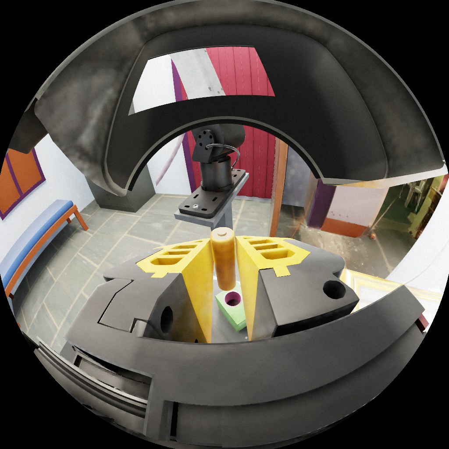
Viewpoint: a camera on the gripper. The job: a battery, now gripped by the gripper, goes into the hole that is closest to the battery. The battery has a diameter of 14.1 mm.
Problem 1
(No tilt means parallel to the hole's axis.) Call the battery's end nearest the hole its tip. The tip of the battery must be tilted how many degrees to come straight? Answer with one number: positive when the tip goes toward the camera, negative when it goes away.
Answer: -7°
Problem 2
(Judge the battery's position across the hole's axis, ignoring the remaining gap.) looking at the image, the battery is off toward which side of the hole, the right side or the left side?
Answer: the left side
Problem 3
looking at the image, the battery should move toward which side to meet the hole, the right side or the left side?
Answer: the right side
